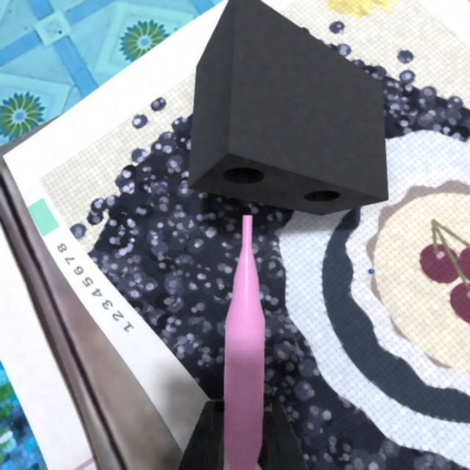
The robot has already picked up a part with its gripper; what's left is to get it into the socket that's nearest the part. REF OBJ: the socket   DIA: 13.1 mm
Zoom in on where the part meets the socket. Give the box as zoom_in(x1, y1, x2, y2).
zoom_in(70, 120, 340, 390)
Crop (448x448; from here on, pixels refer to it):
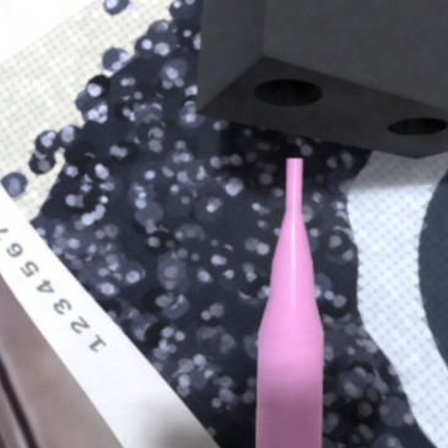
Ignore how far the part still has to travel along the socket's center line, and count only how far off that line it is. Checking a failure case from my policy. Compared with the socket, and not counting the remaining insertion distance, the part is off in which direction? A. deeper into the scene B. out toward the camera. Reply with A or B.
B
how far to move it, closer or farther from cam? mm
farther, 3.1 mm
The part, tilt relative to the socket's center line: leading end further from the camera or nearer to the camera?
Nearer
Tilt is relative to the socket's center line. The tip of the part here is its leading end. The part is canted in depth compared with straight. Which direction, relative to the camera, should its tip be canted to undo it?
Away from the camera
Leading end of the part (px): (294, 159)
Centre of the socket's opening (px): (287, 93)
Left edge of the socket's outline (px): (252, 93)
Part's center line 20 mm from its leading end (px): (292, 274)
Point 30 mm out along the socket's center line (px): (281, 255)
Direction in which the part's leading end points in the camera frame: [0.02, -1.00, 0.05]
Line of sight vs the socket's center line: 67.9°
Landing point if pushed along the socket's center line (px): (297, 87)
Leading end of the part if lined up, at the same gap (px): (285, 162)
